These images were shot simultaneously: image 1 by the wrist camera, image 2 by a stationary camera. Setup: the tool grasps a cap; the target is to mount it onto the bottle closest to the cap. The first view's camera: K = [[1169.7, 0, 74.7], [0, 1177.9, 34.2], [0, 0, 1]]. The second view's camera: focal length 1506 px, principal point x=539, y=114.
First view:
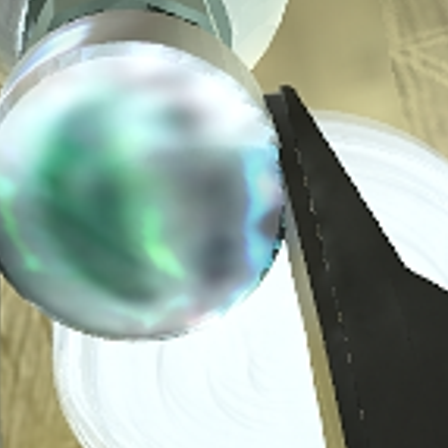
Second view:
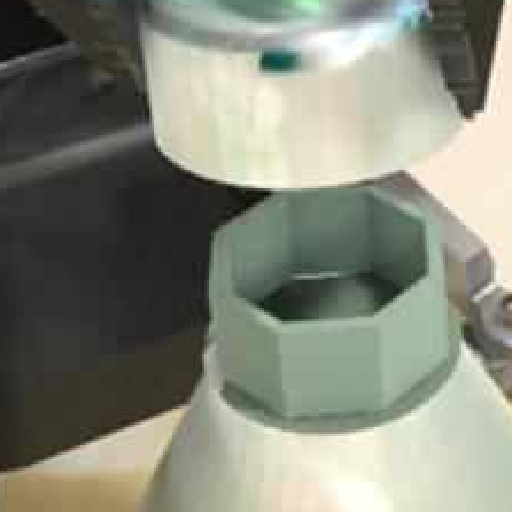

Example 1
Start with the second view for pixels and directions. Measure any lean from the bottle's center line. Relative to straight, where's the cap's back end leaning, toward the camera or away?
It's leaning away from the camera.

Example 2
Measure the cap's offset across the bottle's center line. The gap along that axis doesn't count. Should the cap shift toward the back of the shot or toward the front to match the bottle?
Toward the front
